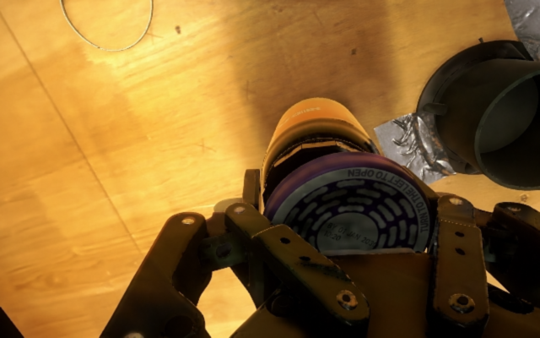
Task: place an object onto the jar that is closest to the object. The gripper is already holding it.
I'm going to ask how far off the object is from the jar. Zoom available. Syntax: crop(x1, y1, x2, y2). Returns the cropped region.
crop(200, 68, 470, 338)
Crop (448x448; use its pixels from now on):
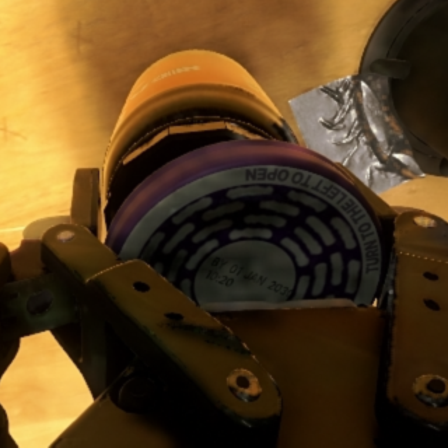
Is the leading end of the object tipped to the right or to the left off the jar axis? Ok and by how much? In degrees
Left, 7°
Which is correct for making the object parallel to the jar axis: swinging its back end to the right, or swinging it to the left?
Left
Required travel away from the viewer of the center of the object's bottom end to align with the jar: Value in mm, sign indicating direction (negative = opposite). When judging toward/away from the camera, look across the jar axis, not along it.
1
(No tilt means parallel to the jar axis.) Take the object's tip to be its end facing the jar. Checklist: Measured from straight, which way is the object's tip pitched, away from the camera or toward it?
The tip is pitched 6° toward the camera.
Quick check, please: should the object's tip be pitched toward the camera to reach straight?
No
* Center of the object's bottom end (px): (236, 263)
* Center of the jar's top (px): (206, 226)
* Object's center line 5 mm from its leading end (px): (241, 275)
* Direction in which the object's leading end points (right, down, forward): [-0.03, -0.43, 0.90]
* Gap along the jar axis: 23 mm
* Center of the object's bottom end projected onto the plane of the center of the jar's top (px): (228, 222)
